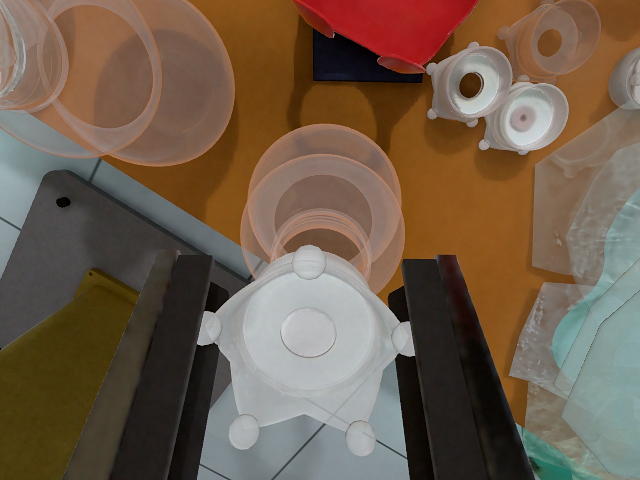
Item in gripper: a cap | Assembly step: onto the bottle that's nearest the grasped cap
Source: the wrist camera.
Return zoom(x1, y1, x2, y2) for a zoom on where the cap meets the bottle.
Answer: zoom(130, 160, 420, 450)
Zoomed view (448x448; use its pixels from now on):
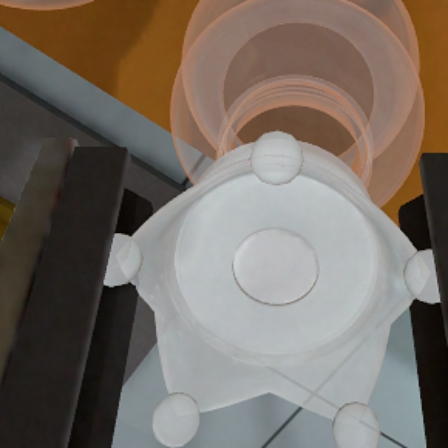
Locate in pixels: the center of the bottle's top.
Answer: [292, 170]
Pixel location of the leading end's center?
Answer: [279, 231]
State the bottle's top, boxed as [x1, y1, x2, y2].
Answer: [215, 97, 370, 237]
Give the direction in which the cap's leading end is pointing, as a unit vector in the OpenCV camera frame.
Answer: [0.02, -0.22, 0.98]
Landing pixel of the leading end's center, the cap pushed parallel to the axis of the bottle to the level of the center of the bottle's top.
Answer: [284, 185]
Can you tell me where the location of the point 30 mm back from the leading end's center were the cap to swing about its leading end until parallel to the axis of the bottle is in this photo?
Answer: [269, 339]
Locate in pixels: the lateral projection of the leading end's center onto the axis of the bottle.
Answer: [290, 215]
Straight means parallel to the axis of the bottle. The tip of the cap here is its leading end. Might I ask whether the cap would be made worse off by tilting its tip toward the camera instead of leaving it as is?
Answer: No
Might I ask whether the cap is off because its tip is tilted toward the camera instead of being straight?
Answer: No
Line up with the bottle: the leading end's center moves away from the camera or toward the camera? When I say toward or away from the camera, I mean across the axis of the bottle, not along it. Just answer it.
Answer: toward
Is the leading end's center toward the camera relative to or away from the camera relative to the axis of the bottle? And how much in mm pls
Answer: away, 4 mm
